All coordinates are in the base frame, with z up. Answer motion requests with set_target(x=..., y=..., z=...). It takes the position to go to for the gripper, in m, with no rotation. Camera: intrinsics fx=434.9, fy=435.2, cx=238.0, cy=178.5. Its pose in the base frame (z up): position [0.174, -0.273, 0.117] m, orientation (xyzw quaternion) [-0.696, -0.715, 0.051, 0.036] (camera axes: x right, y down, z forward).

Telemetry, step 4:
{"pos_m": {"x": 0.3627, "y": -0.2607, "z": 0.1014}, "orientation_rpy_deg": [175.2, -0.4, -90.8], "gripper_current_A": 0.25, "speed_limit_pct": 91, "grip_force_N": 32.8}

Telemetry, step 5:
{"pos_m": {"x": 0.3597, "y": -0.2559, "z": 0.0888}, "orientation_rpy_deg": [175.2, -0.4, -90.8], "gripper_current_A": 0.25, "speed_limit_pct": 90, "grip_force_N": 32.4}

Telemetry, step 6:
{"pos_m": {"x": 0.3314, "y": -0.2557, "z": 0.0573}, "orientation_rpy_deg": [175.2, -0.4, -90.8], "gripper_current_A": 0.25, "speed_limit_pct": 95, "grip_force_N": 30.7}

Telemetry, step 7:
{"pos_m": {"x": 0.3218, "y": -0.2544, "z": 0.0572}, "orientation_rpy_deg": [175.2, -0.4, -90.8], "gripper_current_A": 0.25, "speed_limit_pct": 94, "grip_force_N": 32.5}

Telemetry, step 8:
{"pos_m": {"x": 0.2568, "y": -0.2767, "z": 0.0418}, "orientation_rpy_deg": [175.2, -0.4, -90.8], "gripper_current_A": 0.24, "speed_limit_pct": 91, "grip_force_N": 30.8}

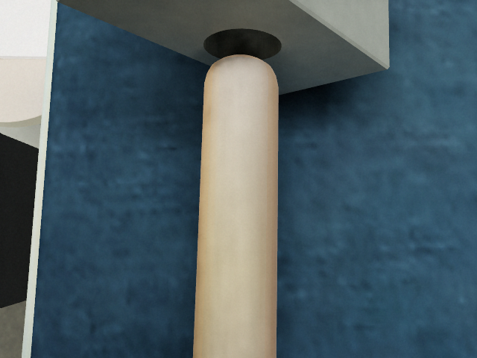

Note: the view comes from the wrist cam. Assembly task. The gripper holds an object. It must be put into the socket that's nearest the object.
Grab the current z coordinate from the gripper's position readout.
0.0418 m
